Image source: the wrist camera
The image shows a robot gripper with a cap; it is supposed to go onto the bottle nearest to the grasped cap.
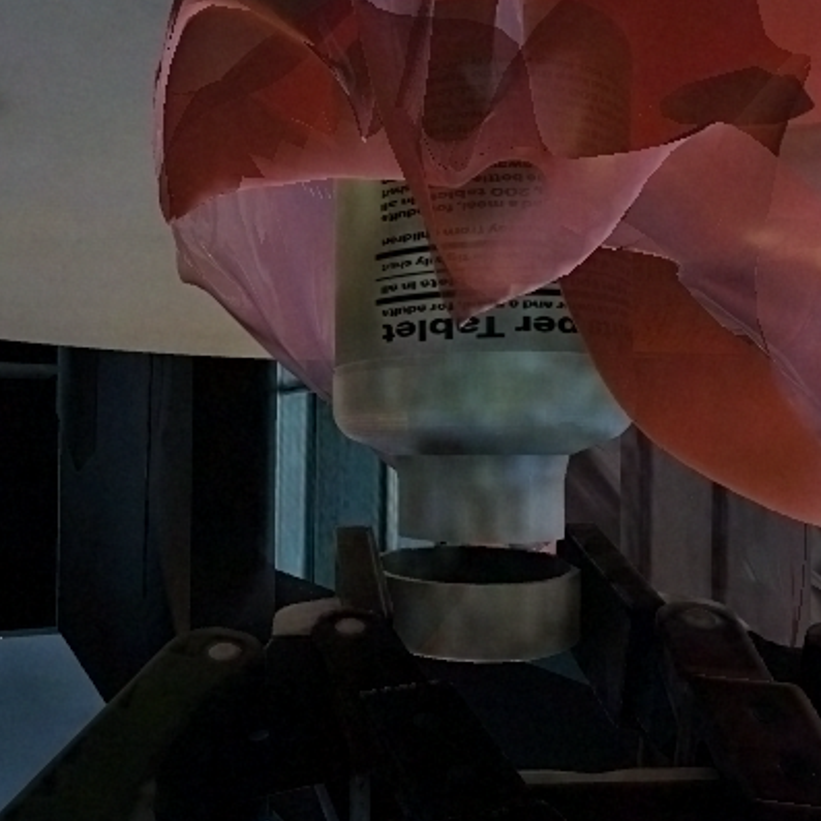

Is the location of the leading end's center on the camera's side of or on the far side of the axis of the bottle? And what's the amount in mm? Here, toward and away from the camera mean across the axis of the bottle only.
Can't tell exactly from this view: probably between 13.0 mm to the camera's side and 5.0 mm to the far side. I'd look again from closer, or from another side.

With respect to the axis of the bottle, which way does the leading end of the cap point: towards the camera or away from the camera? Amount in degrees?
4° towards

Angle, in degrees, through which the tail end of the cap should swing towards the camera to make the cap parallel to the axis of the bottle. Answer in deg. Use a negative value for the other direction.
4

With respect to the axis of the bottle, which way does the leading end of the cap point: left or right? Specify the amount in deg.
0°

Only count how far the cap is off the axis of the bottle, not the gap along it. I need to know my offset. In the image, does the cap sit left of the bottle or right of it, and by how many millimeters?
Left of it, 1.7 mm
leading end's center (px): (470, 563)
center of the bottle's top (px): (479, 535)
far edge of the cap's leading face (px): (471, 544)
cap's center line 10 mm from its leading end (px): (470, 615)
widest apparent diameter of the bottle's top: 165 px
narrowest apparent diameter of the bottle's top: 15 px
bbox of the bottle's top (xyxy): [399, 528, 563, 543]
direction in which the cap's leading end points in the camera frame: [-0.01, -1.00, -0.05]
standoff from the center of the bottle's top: 5.0 mm
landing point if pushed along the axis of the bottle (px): (470, 536)
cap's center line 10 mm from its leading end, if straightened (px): (471, 616)
